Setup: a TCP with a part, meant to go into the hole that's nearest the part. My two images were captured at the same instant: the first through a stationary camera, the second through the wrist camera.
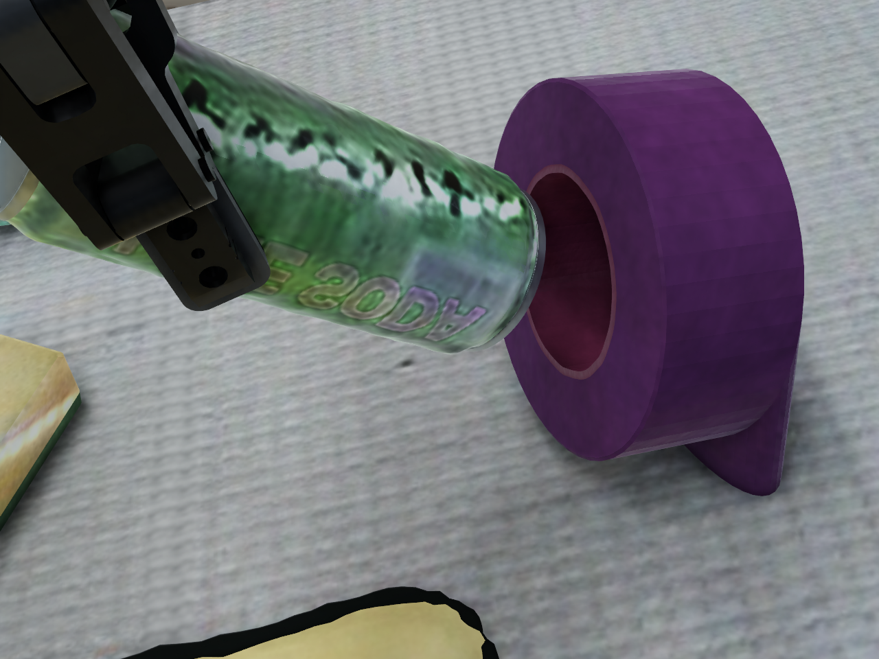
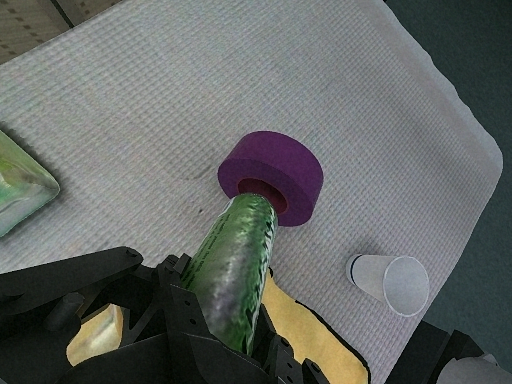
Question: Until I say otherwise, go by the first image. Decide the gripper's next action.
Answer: Tilt the part's back end 21° toward the bottom of the picture and 19° away from the viewer, pivoting on its leading end. Move the part 4.6 mm toward the bottom of the picture and 2.5 mm away from the viewer. Then push it straight in.
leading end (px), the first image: (486, 267)
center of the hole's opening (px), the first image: (562, 272)
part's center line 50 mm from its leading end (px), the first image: (349, 220)
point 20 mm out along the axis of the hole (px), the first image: (503, 280)
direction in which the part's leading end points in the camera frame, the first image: [0.78, 0.23, 0.59]
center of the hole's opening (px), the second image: (261, 197)
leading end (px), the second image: (252, 213)
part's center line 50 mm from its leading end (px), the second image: (238, 246)
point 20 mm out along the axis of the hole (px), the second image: (254, 210)
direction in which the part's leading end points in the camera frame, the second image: [0.22, -0.48, 0.85]
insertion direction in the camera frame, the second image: [0.43, -0.74, 0.52]
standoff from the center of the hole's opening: 26.0 mm
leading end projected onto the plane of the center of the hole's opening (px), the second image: (262, 195)
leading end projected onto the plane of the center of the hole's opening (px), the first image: (563, 257)
